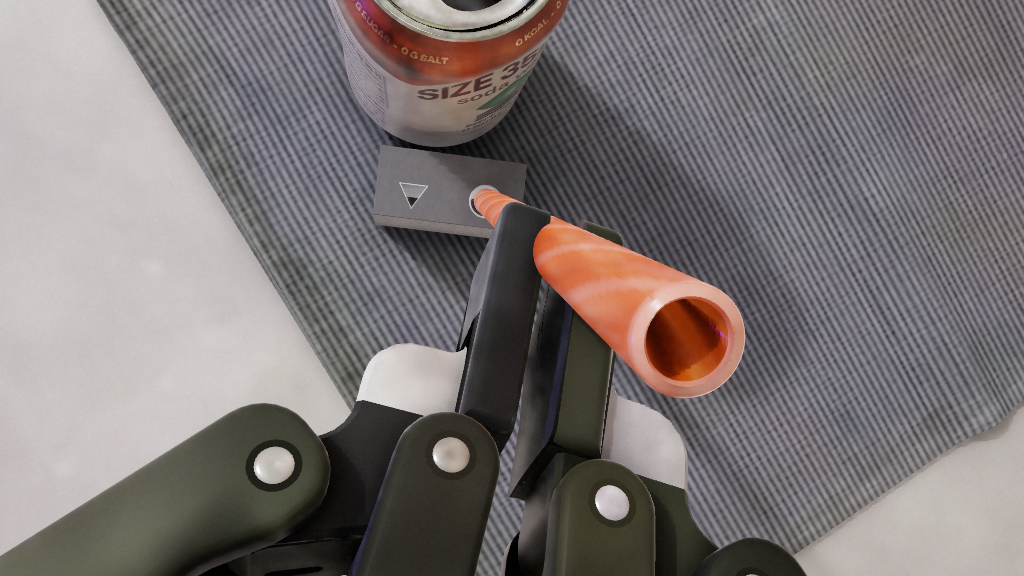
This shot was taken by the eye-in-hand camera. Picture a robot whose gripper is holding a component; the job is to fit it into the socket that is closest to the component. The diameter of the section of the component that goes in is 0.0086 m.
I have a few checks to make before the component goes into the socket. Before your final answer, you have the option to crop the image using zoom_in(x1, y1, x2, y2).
zoom_in(450, 150, 550, 250)
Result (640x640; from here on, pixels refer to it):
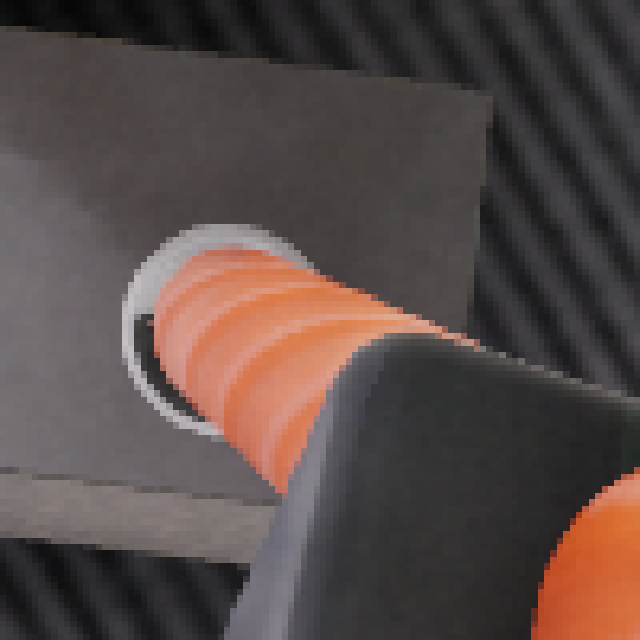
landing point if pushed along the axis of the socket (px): [230, 333]
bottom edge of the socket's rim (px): [227, 426]
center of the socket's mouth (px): [227, 330]
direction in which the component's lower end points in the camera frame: [-0.09, -0.14, 0.99]
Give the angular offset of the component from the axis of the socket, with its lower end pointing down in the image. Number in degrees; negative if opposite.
-8.9
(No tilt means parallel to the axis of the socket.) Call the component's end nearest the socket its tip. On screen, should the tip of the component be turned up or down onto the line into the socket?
down
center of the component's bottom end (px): [234, 328]
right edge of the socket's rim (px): [323, 332]
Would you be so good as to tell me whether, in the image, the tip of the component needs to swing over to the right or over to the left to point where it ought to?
It needs to swing 2.4° over to the left.
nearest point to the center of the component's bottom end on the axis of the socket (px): [232, 326]
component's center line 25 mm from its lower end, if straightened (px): [290, 270]
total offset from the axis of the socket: 0.2 mm
